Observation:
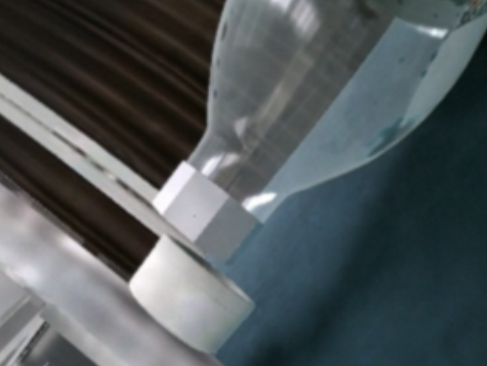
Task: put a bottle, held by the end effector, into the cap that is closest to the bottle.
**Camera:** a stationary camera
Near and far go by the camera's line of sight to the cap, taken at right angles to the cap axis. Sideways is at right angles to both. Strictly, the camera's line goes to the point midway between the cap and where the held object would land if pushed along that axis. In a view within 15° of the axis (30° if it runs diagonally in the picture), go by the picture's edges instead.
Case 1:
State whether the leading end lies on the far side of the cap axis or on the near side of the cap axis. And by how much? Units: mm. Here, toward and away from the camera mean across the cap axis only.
Unclear from this view: somewhere between 14.0 mm to the near side and 11.0 mm to the far side. A closer look or another angle would help.
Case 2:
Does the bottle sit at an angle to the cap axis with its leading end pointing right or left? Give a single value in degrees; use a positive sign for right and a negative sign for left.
-2
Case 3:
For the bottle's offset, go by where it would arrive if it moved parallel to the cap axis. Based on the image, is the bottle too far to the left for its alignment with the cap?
Yes
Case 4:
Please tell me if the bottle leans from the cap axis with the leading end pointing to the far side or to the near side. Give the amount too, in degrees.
Far side, 4°
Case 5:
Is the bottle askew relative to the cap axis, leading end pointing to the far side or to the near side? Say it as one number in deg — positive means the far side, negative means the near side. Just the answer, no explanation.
4
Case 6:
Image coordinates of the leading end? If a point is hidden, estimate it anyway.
[191, 235]
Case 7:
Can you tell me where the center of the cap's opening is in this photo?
[211, 268]
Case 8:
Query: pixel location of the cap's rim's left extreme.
[171, 237]
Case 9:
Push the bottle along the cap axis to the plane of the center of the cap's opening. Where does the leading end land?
[182, 247]
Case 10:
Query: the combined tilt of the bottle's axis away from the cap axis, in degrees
4°
